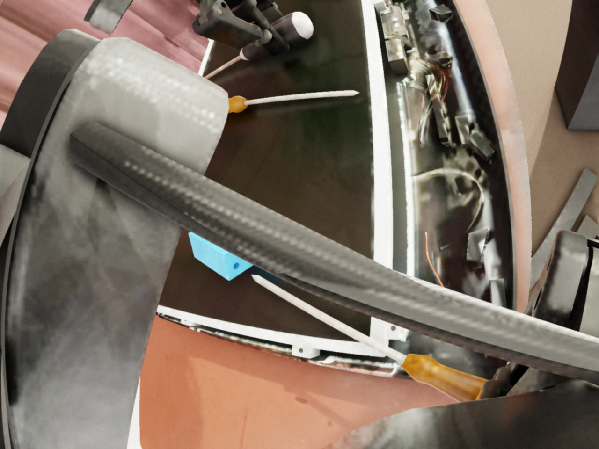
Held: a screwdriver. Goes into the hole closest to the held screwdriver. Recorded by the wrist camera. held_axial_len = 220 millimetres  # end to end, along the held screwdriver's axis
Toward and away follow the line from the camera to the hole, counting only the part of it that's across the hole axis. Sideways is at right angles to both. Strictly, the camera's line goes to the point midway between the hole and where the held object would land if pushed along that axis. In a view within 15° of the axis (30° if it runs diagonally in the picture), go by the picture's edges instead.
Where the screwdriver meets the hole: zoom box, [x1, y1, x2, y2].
[200, 230, 300, 330]
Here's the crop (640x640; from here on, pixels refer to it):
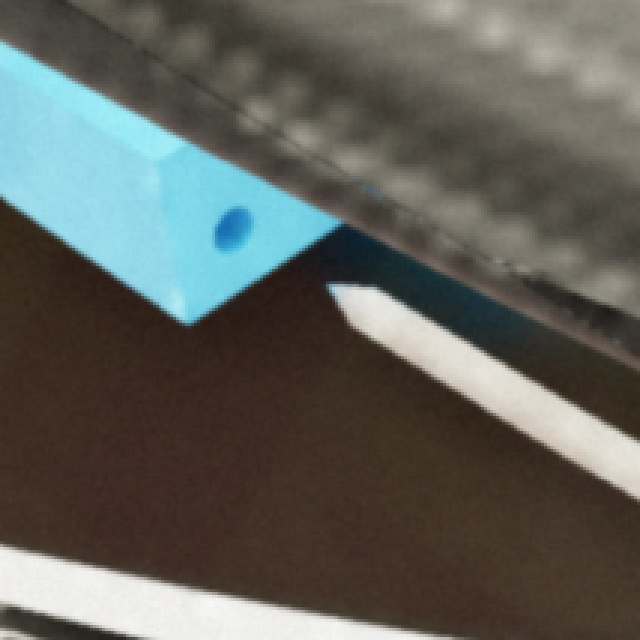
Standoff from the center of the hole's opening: 9.7 mm
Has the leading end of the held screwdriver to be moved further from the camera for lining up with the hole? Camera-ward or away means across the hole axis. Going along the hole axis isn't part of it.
No
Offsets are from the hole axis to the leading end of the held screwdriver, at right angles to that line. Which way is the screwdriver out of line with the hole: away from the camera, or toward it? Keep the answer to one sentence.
It is out of line away from the camera.
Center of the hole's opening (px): [233, 231]
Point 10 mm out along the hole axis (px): [293, 267]
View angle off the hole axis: 49°
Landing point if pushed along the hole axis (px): [268, 249]
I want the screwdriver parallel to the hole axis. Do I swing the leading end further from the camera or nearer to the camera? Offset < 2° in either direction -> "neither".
neither
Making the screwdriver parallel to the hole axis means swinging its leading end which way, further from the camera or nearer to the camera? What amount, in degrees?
1° nearer
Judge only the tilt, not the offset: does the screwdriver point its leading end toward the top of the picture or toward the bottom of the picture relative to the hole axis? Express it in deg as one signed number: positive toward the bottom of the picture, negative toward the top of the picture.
-1
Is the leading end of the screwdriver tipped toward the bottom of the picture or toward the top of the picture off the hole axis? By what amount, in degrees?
1° up
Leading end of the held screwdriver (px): [326, 284]
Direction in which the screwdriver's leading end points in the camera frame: [-0.76, -0.30, 0.57]
